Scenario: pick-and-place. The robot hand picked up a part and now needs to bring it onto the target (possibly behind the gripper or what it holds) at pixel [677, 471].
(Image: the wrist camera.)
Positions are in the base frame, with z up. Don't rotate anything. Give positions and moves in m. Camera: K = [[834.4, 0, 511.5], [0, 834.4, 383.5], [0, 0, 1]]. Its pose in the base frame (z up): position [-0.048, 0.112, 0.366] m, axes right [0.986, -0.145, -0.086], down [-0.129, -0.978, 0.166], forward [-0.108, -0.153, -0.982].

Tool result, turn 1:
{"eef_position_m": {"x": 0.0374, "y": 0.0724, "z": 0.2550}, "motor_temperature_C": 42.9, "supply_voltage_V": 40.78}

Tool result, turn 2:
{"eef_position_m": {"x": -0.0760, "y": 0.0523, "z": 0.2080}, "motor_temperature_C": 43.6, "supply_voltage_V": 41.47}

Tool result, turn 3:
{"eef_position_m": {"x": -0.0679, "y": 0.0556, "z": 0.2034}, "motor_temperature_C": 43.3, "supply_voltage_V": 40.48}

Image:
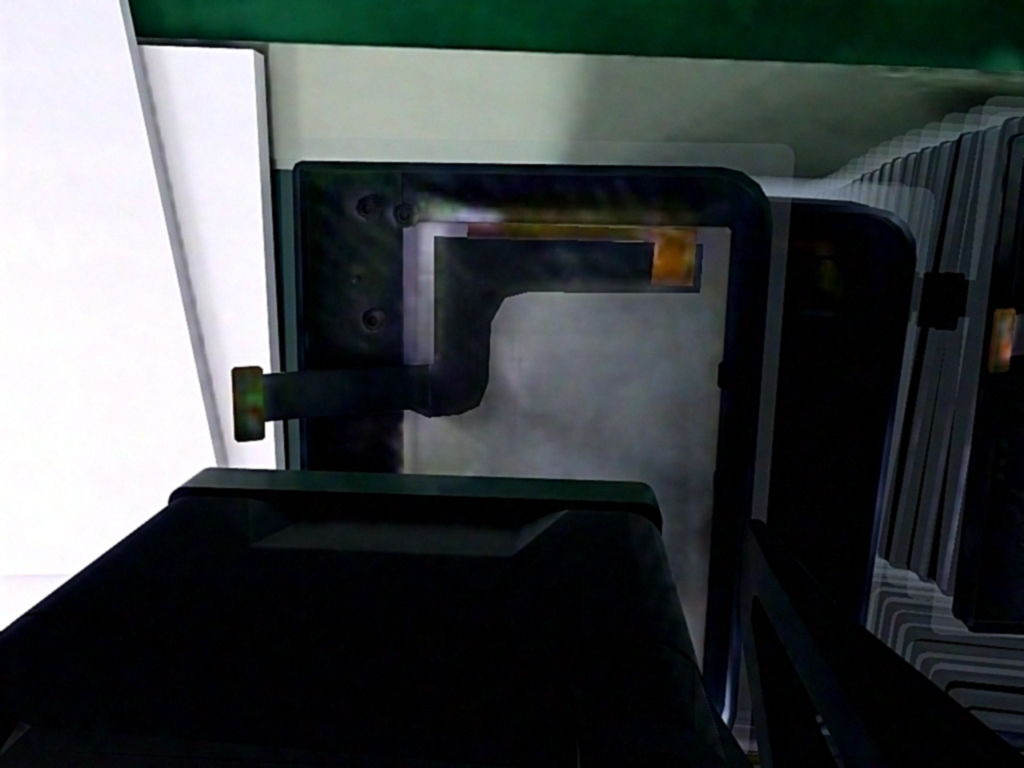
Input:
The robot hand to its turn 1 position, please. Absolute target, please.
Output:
{"x": 0.0374, "y": 0.0724, "z": 0.2550}
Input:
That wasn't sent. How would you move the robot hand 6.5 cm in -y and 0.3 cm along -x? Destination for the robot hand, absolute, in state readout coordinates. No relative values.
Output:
{"x": -0.0709, "y": -0.0094, "z": 0.2034}
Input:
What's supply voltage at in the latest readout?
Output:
40.48 V
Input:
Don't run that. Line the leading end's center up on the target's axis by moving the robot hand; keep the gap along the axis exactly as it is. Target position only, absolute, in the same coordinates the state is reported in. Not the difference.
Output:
{"x": -0.0357, "y": 0.0457, "z": 0.2034}
